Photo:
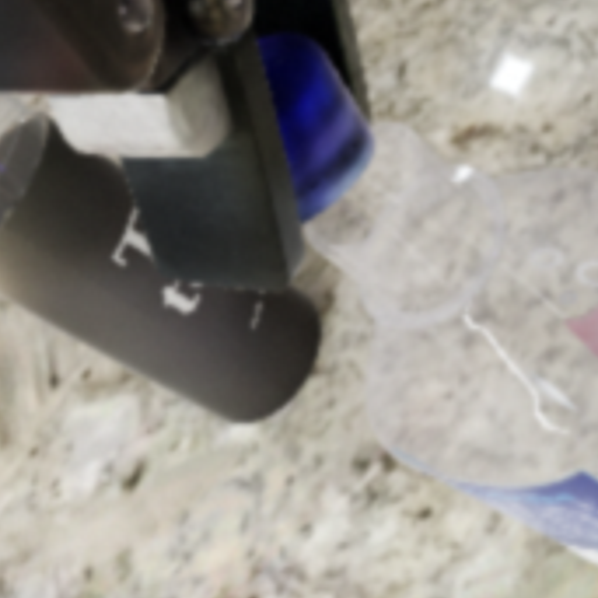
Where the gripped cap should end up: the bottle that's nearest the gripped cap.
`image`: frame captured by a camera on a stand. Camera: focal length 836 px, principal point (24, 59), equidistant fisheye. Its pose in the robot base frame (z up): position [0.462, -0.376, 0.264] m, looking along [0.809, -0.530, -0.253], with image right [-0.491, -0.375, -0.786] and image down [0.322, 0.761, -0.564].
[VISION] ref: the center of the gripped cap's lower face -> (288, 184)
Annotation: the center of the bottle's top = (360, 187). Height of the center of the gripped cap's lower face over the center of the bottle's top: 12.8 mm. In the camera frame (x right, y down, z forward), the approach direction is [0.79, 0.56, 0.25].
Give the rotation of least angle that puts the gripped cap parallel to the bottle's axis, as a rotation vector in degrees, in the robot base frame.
[-22, 4, 0]
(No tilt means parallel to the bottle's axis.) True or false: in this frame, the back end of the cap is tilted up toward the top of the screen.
True
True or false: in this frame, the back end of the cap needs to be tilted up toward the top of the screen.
False
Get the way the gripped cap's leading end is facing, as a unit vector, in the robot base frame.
[0.07, 0.37, -0.93]
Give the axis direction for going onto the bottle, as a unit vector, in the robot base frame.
[0.00, 0.00, -1.00]
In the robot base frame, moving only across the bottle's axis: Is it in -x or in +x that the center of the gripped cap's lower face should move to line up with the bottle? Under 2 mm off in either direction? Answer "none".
-x
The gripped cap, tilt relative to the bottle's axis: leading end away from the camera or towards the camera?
towards
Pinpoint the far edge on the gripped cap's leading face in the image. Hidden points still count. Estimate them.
(258, 164)
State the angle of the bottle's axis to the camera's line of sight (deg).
52
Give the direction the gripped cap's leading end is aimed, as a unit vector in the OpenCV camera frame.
[0.55, 0.83, 0.10]
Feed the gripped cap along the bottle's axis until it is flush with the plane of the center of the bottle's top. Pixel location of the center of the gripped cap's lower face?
(339, 223)
